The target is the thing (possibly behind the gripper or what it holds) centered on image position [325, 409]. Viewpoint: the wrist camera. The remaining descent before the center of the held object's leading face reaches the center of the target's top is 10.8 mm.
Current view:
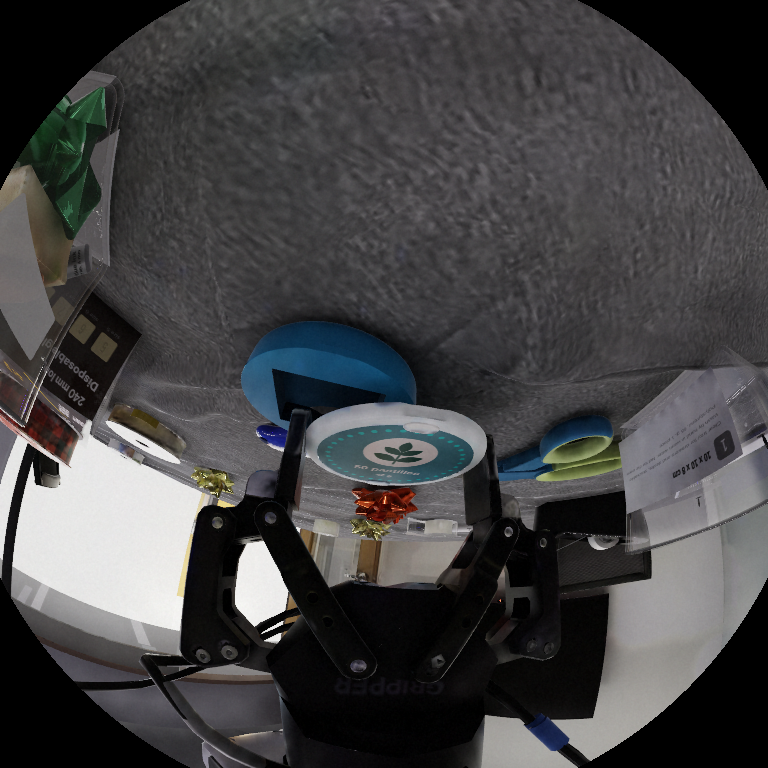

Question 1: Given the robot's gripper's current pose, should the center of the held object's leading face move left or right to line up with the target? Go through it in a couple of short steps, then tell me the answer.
Leading end at [395, 449], target at [325, 409]
Gap along the axis ≈ 10.8 mm
Pushed straight on, it lands at [397, 427]
Its miss has a component of 75.2 px right
Scale that way ≈ 2.28 px/mm
Offset = 75.2 / 2.28 = 33.0 mm
Answer: Left
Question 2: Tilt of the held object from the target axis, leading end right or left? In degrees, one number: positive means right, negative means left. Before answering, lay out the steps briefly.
Leading end at [395, 449]
10 mm back along its center line: [394, 471]
If it were straight, that would be at [393, 471]
The difference has a component of 1.8 px right
At about 2.37 px/mm, that's 1.8 / 2.37 = 0.8 mm
Its rear end leans asin(0.8 / 10) = 5° that way, so its leading end points left
Answer: -5
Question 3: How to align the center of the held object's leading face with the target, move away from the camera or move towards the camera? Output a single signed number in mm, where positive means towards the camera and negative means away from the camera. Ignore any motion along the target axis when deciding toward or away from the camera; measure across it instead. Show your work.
Leading end at [395, 449], target at [325, 409]
Gap along the axis ≈ 10.8 mm
Pushed straight on, it lands at [397, 427]
Its miss has a component of 5.6 px away from the camera
Scale that way ≈ 1.06 px/mm
Offset = 5.6 / 1.06 = 5.3 mm
Answer: 5.3
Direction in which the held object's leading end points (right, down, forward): [0.04, -0.81, 0.59]
